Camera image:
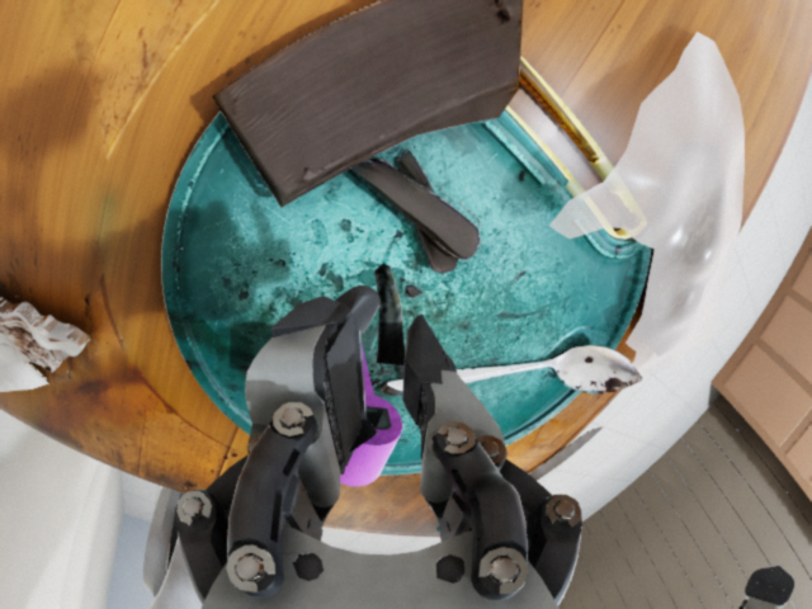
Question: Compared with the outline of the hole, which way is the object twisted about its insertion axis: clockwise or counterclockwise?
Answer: It's twisted clockwise.
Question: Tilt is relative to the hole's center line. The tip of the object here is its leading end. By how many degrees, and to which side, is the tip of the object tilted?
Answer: 18° to the right
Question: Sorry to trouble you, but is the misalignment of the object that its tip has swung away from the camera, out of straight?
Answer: Yes
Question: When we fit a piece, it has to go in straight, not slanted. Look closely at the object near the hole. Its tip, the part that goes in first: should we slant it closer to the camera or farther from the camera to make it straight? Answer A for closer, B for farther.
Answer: A
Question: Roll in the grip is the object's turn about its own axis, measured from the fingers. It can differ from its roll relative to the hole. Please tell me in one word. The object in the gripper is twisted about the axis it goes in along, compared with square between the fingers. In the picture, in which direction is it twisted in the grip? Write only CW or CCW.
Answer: CW
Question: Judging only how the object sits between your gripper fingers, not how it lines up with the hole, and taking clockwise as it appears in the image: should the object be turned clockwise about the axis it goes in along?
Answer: No
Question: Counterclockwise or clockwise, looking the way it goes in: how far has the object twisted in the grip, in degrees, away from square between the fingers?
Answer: clockwise, 6 degrees
